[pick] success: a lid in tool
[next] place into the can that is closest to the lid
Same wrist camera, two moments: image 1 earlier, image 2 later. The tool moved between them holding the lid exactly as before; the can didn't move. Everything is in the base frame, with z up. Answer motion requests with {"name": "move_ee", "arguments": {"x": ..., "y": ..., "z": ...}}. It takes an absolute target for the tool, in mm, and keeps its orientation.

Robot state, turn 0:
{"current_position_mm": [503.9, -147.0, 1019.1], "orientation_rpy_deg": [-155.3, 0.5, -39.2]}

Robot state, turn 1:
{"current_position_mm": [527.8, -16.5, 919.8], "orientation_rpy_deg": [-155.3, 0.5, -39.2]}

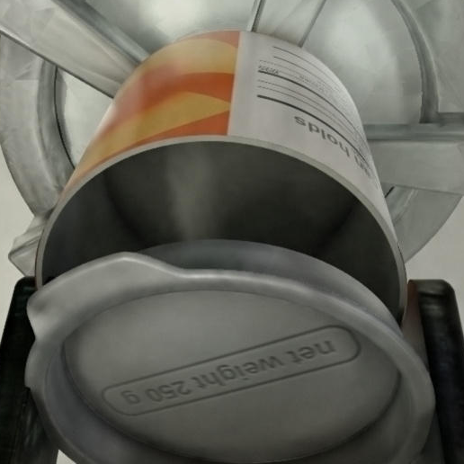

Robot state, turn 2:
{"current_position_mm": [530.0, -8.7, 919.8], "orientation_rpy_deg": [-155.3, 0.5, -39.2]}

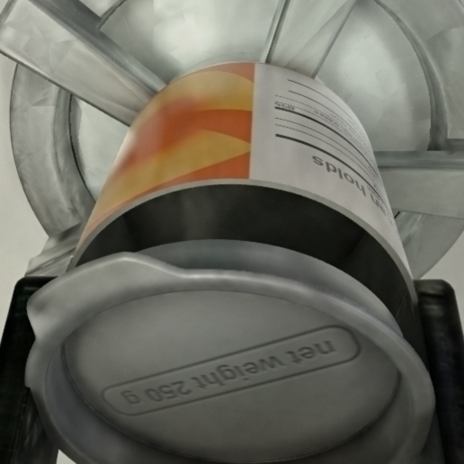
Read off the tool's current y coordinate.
-8.7
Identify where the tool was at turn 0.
[503.9, -147.0, 1019.1]
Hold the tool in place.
{"name": "move_ee", "arguments": {"x": 530.0, "y": -8.7, "z": 919.8}}
